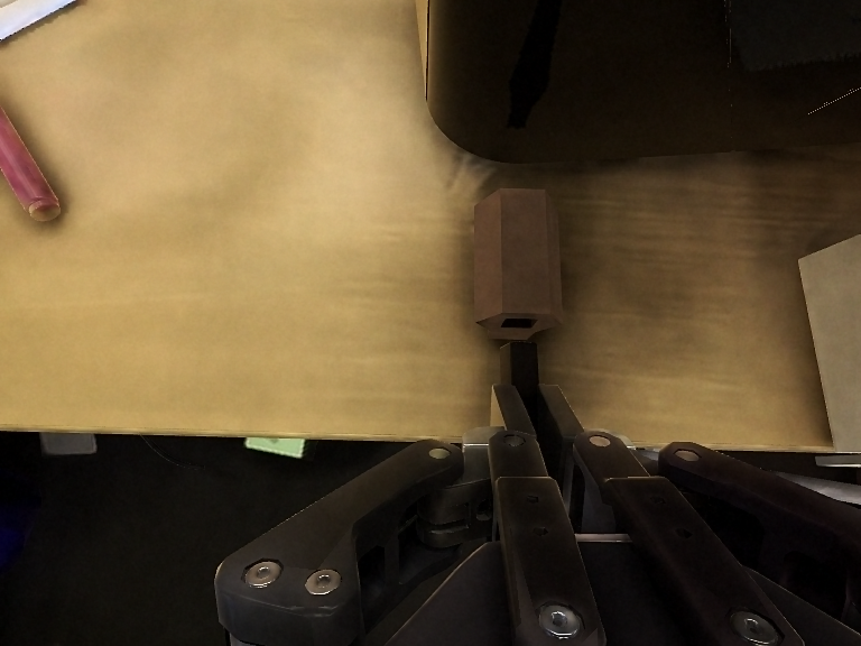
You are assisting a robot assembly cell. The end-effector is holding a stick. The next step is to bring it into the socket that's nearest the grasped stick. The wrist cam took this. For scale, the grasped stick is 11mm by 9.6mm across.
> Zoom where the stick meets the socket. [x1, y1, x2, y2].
[440, 280, 560, 400]
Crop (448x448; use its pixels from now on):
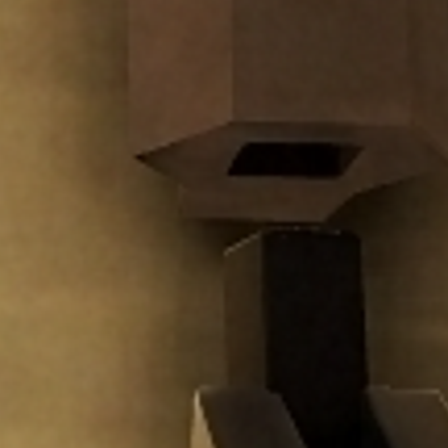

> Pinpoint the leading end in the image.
x=289, y=239

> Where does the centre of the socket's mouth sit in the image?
x=293, y=160

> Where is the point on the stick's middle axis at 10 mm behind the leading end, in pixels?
x=294, y=349

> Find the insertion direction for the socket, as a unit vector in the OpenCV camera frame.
[0.02, -0.97, 0.25]

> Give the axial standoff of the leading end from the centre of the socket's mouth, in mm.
7.3

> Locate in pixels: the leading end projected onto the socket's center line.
x=295, y=239

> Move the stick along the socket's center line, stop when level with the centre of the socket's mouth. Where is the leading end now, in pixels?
x=287, y=160

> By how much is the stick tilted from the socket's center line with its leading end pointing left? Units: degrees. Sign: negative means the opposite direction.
1

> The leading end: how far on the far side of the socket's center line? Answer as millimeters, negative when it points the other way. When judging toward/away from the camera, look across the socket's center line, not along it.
-0.1

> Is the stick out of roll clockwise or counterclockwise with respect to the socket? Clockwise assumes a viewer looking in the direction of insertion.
clockwise

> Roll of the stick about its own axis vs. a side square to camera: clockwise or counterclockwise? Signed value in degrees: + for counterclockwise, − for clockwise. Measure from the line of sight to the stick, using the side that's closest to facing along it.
-23
